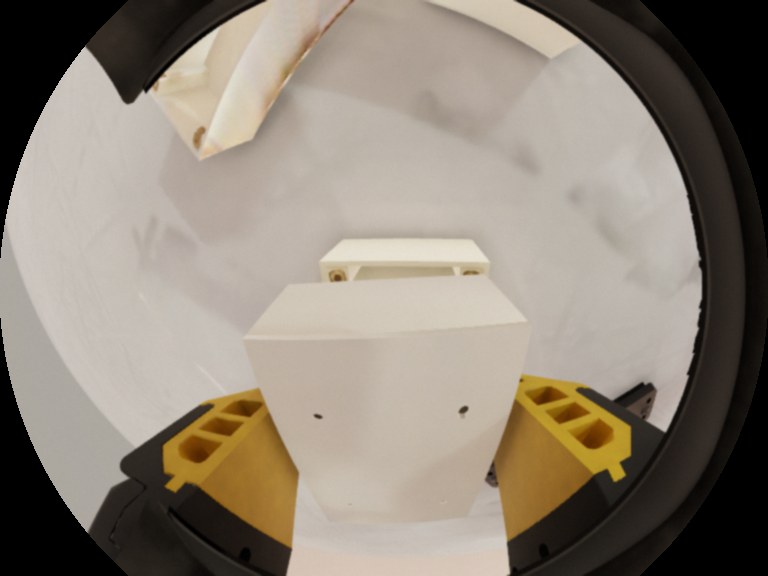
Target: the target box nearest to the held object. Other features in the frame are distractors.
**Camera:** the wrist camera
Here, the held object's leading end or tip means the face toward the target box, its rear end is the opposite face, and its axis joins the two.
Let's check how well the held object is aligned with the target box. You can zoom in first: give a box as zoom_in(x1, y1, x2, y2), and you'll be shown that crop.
zoom_in(190, 146, 620, 576)
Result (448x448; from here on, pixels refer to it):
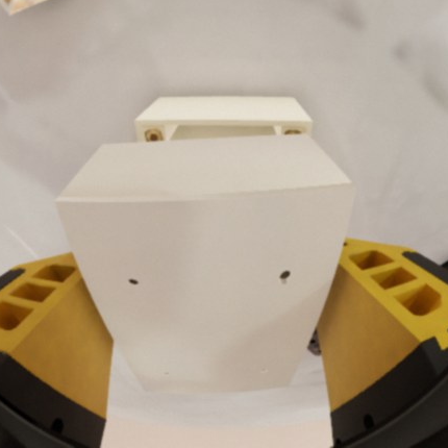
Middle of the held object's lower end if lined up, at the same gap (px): (219, 267)
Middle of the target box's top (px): (222, 231)
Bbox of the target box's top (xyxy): [133, 119, 313, 296]

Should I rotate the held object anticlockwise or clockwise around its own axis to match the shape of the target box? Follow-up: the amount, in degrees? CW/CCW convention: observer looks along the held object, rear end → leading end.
Clockwise, 1°

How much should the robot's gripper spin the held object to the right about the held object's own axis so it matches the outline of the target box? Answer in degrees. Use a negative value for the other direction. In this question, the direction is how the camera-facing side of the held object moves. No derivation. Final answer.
1
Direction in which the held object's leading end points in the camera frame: [0.01, -0.34, 0.94]
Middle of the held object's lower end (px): (211, 267)
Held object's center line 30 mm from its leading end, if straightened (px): (202, 332)
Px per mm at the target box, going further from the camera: 1.5
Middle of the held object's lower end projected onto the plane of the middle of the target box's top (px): (215, 231)

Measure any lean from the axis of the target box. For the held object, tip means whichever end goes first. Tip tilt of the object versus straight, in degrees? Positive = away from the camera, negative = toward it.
+7°

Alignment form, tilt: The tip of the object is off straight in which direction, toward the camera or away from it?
The tip is off straight by 7° away from the camera.
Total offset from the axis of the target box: 3.3 mm
